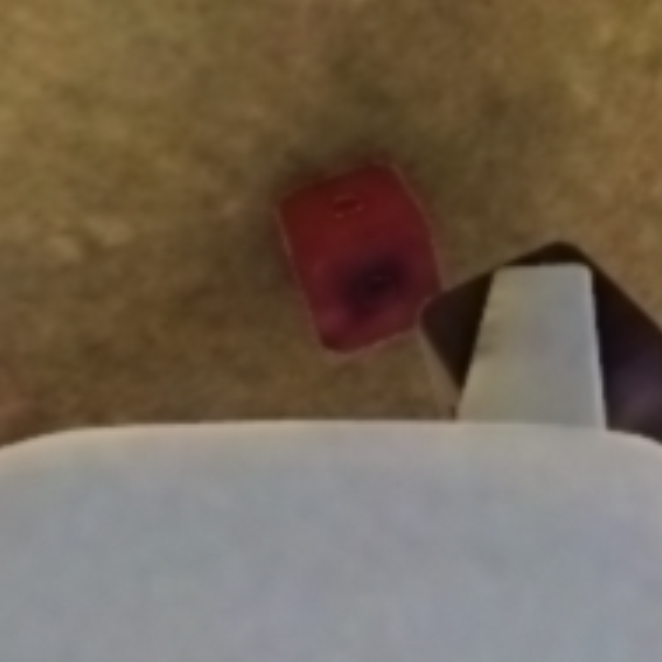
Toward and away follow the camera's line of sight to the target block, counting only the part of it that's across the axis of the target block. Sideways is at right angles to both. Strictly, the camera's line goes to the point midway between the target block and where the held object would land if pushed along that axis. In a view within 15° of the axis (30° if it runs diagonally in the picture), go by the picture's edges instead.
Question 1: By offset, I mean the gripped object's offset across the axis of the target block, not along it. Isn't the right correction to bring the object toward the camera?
No

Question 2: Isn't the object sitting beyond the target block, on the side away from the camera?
No

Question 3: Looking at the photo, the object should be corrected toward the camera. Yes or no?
No

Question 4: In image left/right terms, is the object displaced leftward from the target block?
No

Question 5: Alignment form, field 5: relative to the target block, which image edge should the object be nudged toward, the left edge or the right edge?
Left edge

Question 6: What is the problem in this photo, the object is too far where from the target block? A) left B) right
B

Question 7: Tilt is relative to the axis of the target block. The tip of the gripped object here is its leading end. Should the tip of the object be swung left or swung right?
It should be swung right.

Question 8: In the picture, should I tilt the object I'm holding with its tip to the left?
No
